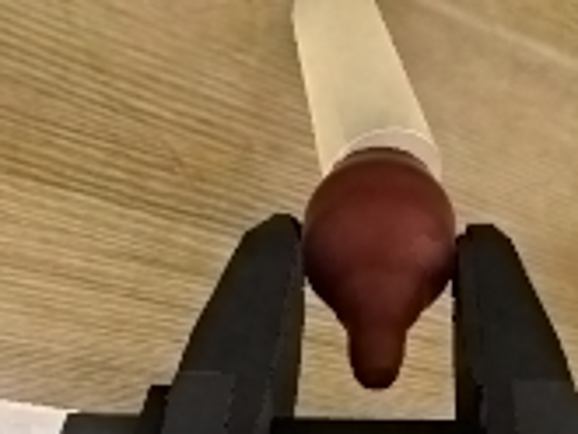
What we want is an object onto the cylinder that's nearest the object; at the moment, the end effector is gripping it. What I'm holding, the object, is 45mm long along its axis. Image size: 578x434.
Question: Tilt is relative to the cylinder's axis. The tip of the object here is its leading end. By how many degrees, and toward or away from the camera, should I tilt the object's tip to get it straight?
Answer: 3 degrees, toward the camera.

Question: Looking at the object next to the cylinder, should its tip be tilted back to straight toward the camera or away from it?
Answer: Its tip should be tilted back toward the camera.

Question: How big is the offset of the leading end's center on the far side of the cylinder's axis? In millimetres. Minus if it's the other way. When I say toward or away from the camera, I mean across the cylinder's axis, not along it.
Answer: -8.5

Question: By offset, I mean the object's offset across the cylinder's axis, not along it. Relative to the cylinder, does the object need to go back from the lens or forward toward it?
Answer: Back from the lens, 8.5 mm.

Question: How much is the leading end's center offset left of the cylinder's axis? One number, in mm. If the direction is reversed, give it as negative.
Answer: 1.9

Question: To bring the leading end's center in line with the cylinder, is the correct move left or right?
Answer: Right

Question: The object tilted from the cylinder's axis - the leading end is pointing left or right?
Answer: Right

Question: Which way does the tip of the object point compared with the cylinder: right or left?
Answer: Right

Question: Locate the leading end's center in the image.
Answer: [380, 191]

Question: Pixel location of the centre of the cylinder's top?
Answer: [385, 180]

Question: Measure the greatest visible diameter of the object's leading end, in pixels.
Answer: 116

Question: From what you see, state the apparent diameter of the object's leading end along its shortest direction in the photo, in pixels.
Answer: 91

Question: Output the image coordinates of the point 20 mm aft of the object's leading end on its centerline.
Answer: [378, 261]

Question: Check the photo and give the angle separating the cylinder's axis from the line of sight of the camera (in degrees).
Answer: 42

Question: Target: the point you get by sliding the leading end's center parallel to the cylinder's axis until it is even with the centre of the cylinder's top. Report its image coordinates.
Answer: [370, 156]
